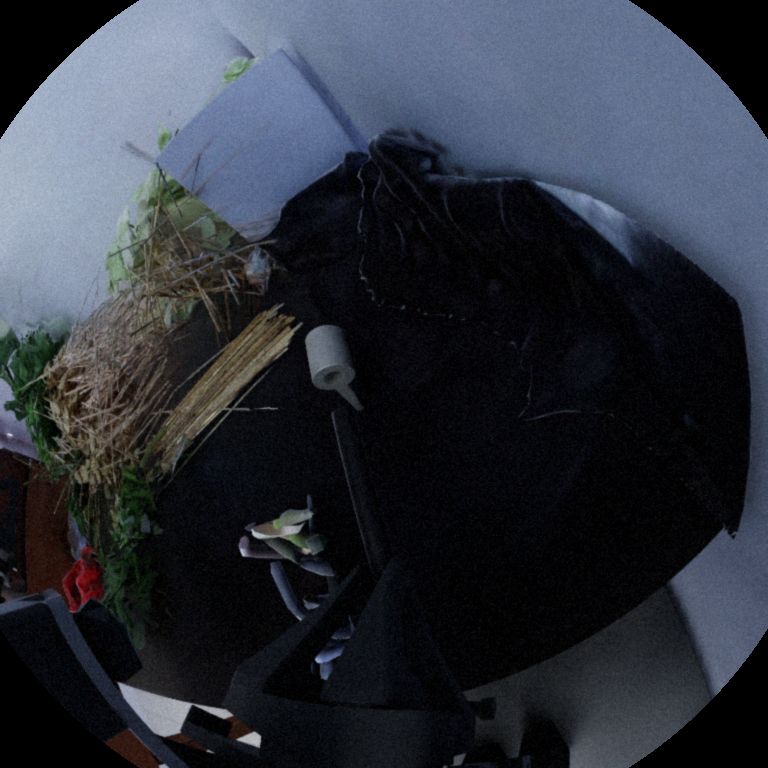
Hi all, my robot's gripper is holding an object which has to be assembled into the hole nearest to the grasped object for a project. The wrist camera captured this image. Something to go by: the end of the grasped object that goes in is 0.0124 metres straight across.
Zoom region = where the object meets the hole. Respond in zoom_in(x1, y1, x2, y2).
zoom_in(260, 330, 450, 520)
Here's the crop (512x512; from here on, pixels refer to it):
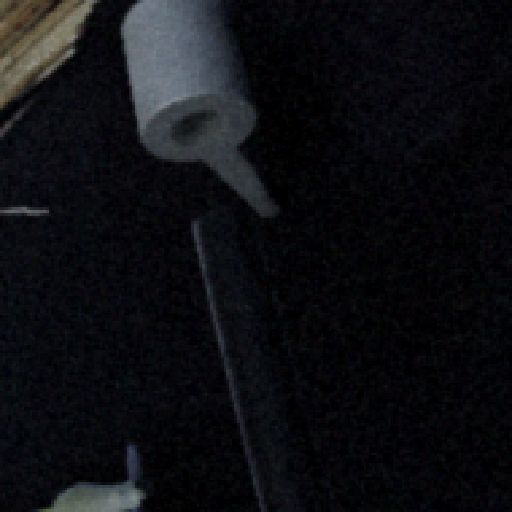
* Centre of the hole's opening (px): (199, 129)
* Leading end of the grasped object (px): (222, 219)
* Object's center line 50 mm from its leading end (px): (283, 461)
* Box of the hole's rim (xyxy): [170, 111, 229, 146]
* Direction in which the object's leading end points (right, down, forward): [-0.27, -0.82, 0.50]
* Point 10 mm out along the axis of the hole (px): (209, 167)
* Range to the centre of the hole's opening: 18.4 cm
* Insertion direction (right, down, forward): [-0.28, -0.82, 0.49]
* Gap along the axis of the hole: 23.6 mm
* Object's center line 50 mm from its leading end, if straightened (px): (286, 460)
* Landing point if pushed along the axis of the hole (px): (199, 123)
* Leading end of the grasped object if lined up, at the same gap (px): (222, 224)

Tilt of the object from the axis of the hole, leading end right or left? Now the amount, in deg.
Right, 1 deg

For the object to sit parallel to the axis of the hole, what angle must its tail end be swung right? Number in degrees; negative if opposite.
+1

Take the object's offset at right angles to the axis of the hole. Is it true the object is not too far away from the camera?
Yes
